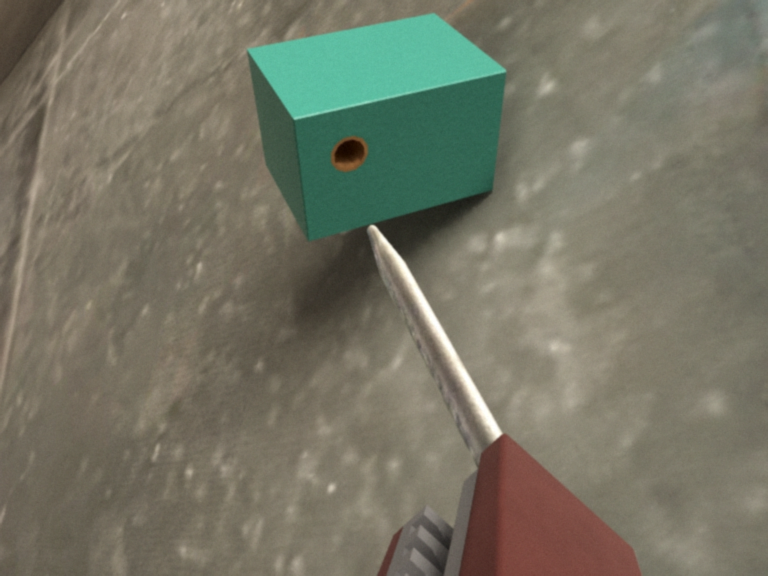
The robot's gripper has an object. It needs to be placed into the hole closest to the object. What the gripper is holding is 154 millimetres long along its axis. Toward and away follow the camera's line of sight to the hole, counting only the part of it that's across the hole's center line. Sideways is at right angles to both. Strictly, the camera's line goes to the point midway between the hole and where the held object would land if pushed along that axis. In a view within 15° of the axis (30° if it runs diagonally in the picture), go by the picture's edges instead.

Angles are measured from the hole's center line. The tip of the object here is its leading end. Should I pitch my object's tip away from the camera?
No.
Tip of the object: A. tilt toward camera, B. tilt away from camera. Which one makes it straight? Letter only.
A
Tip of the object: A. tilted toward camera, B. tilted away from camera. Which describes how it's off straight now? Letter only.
B
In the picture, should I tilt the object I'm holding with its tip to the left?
Yes
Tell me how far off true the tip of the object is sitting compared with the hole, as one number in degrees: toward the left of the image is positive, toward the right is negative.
-3.1°
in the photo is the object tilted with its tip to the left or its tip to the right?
right
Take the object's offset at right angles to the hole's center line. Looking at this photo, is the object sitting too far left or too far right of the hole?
It's sitting too far left.
